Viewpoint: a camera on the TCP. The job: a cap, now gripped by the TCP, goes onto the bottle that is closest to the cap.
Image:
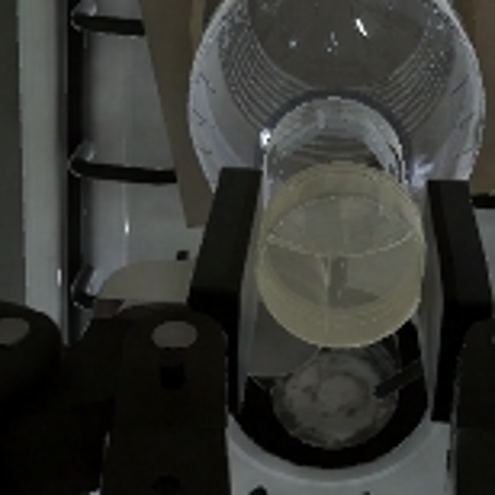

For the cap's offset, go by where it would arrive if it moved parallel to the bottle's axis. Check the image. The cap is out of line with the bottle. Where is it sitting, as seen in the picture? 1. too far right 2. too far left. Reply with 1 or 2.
1
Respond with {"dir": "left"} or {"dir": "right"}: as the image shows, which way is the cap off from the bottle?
{"dir": "right"}
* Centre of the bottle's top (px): [333, 187]
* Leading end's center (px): [341, 240]
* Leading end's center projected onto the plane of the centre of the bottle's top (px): [341, 230]
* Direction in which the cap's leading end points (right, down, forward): [-0.02, -0.32, 0.95]
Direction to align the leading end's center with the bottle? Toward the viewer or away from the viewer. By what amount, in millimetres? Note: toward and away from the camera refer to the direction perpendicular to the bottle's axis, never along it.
Toward, 7.7 mm
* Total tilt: 1°
